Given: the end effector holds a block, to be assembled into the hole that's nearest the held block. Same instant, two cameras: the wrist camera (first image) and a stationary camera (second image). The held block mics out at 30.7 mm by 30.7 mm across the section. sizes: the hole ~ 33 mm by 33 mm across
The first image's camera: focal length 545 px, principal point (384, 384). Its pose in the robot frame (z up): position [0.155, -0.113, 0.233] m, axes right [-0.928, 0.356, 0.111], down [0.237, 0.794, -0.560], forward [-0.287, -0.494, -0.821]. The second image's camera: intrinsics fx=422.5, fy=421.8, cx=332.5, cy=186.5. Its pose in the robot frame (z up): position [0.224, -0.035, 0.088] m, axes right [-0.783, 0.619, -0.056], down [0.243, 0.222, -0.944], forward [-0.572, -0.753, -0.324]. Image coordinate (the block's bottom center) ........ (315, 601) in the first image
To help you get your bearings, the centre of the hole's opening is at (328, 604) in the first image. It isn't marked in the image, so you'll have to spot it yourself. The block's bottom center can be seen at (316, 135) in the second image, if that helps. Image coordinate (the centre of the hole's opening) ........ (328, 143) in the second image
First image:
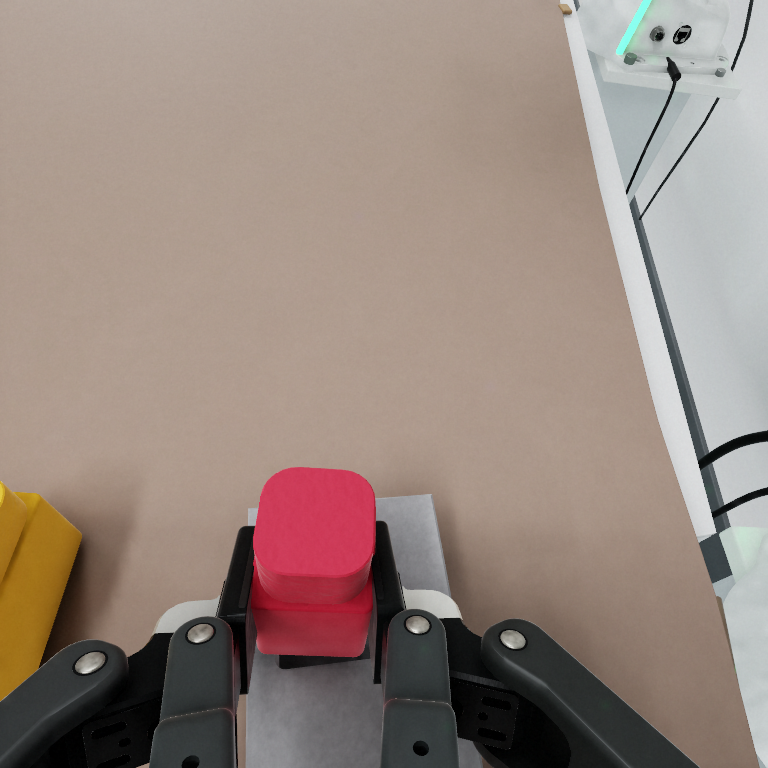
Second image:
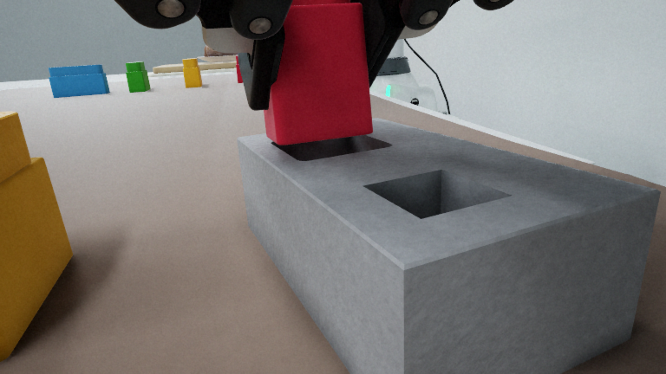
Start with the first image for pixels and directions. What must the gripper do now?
Swing the block's rear end 6° toward the bottom of the picture, pivoting on its bottom. Roll it 8° counterclockwise, as seen from its rear end. Shift the block 4.1 mm right. Then slide it straight in.
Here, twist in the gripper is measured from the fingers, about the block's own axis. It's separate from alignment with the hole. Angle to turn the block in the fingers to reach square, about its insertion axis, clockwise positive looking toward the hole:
-4°
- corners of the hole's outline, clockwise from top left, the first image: (273, 555), (374, 546), (387, 656), (274, 670)
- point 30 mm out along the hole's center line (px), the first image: (331, 578)
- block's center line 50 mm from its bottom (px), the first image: (316, 528)
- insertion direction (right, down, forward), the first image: [-0.11, 0.56, 0.82]
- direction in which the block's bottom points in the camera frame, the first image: [-0.10, 0.64, 0.76]
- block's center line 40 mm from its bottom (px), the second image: (303, 8)
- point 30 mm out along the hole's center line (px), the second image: (323, 51)
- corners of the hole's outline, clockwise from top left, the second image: (268, 141), (350, 129), (396, 145), (300, 162)
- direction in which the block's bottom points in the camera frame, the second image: [0.09, 0.97, 0.23]
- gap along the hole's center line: 3.4 mm
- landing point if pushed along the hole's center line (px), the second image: (317, 145)
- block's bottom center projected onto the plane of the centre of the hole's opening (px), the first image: (315, 603)
